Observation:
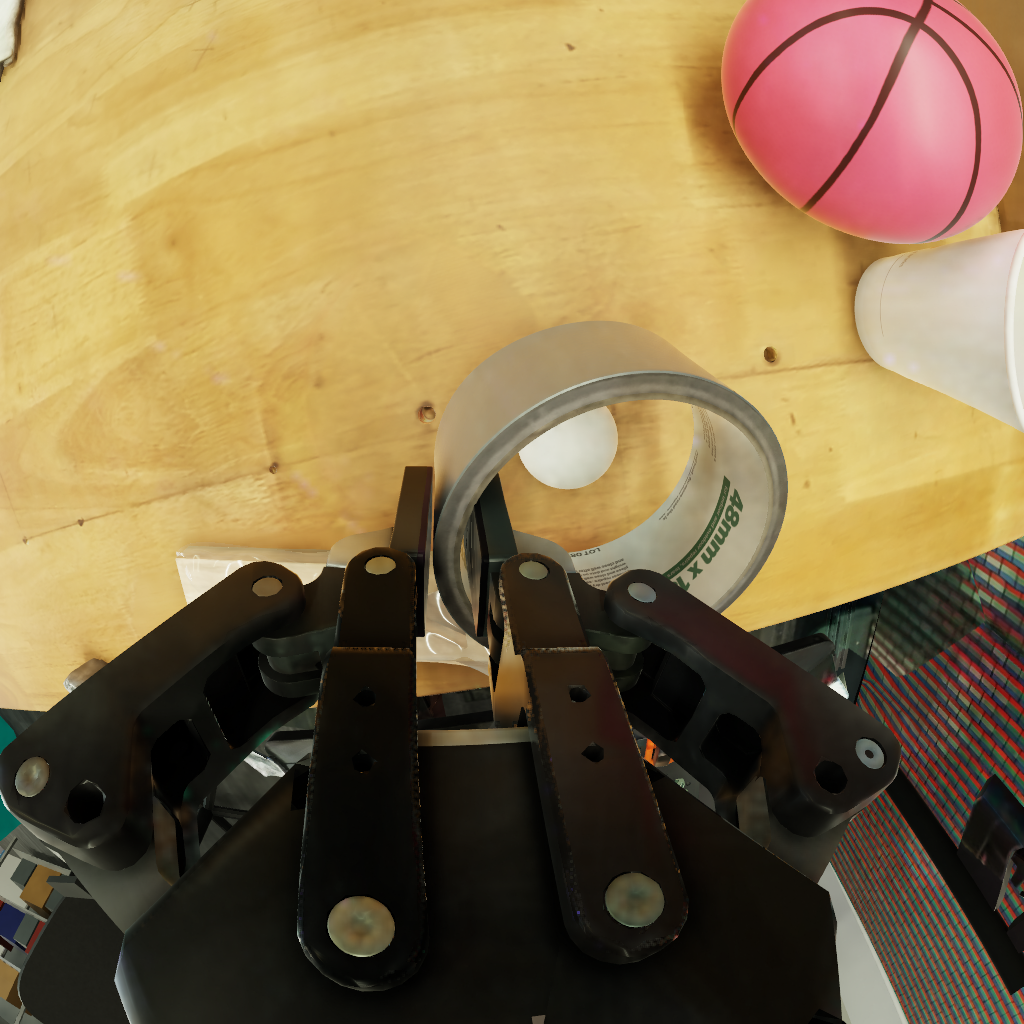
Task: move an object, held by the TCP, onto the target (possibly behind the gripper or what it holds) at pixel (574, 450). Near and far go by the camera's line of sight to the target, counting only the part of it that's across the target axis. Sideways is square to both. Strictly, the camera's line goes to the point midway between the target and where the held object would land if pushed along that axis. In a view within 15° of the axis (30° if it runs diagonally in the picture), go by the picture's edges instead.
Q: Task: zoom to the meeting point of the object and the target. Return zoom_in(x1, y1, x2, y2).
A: zoom_in(290, 280, 790, 780)
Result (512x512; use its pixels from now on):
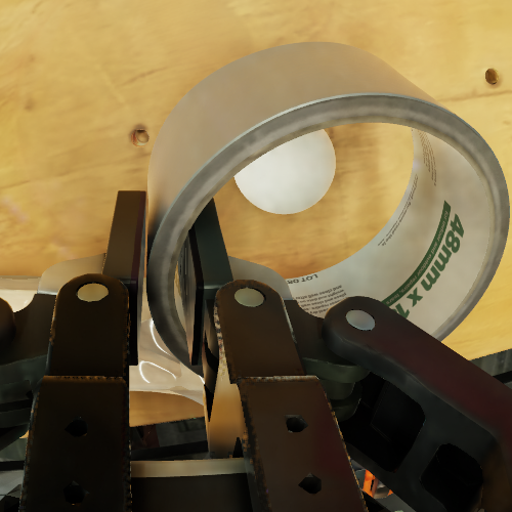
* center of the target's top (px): [291, 174]
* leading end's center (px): [297, 183]
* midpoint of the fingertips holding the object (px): [161, 230]
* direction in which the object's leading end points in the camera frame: [-0.14, -0.56, 0.82]
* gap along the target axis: 21 mm
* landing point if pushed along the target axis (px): [288, 167]
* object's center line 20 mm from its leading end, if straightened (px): [308, 202]
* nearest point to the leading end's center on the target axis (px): [300, 191]

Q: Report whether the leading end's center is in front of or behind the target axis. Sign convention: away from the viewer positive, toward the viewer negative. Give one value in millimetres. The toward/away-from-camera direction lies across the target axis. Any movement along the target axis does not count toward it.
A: -3

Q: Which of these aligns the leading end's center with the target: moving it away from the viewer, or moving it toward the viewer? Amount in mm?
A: away, 3 mm

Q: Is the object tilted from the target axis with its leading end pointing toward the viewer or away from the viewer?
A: toward

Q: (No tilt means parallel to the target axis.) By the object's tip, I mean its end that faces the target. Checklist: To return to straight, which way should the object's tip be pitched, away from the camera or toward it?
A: The tip should be pitched 15° away from the camera.
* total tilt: 15 degrees
